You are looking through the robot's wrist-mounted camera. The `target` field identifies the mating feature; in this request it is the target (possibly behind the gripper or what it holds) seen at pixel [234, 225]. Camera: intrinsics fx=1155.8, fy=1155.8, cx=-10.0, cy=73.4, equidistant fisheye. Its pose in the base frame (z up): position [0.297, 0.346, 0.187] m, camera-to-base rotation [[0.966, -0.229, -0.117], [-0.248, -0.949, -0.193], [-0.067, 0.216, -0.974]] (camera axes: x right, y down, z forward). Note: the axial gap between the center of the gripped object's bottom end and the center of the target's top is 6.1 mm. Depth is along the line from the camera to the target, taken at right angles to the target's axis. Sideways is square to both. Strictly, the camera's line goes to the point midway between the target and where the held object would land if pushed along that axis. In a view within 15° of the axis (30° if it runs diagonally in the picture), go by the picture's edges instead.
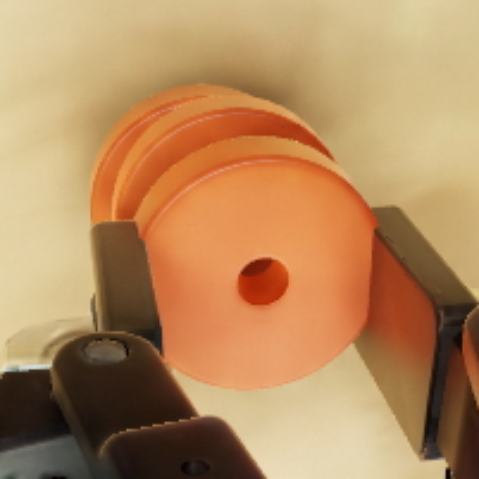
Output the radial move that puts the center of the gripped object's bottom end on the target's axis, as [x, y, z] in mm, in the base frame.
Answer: [-0.9, 2.0, 0.0]

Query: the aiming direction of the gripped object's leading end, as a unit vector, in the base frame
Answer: [-0.02, 0.06, -1.00]

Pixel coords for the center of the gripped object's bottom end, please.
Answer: [248, 251]

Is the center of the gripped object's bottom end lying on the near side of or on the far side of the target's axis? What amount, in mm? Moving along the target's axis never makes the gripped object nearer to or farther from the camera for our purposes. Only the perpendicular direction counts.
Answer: 2.2 mm to the far side

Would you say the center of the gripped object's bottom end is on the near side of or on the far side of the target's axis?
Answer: far side

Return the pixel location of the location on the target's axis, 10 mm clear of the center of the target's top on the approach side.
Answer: [243, 249]

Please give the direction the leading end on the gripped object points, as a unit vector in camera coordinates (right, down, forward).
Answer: [0.03, -0.26, 0.96]

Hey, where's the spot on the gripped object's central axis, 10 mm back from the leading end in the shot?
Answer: [260, 279]

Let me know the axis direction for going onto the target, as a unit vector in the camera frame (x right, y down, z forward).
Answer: [0.07, -0.22, 0.97]

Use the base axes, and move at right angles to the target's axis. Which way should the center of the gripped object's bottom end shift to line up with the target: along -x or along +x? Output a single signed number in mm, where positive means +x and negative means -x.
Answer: -0.9

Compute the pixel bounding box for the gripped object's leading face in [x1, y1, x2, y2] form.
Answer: [125, 133, 366, 359]

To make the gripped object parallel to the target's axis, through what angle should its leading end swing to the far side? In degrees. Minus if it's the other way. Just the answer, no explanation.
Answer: +3

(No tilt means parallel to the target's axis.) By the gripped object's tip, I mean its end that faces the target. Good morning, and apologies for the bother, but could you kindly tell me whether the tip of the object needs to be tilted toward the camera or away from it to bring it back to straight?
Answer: Away

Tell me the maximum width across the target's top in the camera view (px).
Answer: 240

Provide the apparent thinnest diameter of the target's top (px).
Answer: 222

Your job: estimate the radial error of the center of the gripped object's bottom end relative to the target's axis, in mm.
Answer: 2.2
